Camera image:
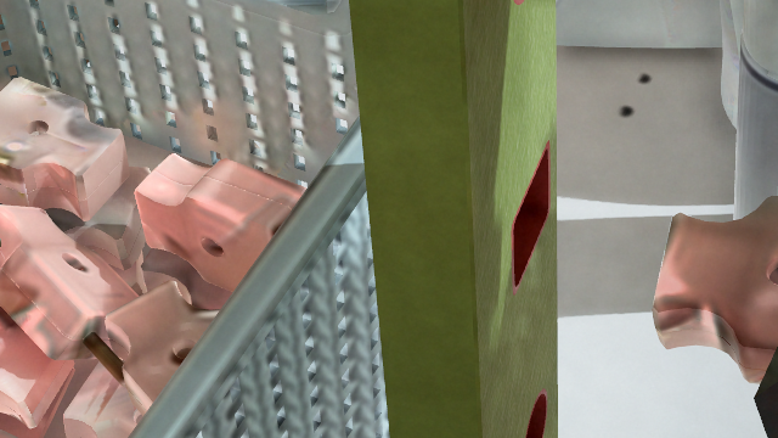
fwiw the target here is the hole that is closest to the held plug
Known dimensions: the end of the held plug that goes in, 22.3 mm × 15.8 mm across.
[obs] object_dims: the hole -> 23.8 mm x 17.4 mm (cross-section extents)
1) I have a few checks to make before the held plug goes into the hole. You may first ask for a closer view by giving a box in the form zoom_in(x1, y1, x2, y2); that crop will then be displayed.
zoom_in(348, 8, 778, 438)
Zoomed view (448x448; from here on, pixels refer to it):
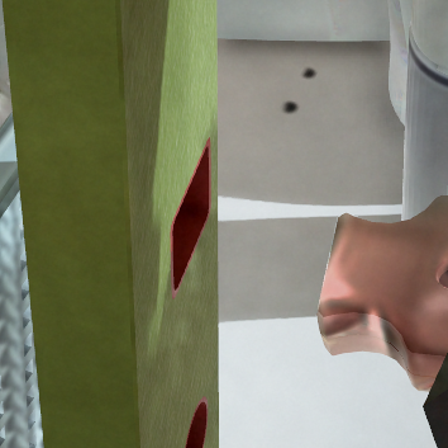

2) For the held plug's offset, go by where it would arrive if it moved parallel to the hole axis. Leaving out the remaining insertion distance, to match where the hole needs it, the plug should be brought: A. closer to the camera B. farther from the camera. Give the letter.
B

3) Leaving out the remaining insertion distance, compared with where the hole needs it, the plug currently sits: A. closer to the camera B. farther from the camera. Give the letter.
A

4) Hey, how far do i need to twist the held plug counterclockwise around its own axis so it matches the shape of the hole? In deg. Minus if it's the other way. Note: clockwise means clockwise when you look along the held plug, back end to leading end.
-18

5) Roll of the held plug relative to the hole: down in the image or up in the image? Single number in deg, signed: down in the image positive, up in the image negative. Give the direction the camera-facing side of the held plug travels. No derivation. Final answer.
18

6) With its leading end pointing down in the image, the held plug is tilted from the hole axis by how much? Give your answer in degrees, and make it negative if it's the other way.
5

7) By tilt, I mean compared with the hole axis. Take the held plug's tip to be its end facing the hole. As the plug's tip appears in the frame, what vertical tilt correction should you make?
Tip tilted up

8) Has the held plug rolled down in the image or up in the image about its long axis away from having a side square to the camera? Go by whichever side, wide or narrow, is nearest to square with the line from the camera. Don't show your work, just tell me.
up

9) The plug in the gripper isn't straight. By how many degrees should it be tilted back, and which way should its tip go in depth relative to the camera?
5°, tip toward the camera

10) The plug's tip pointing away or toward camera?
away
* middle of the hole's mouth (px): [191, 218]
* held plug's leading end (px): [330, 283]
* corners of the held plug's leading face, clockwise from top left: [335, 207], [347, 251], [325, 358], [311, 318]
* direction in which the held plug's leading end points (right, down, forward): [-0.93, -0.08, 0.36]
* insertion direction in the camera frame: [-0.94, -0.18, 0.28]
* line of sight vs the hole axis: 78°
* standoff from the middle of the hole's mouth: 27.7 mm
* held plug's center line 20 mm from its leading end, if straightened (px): [443, 305]
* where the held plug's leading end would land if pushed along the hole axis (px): [178, 254]
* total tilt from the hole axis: 7°
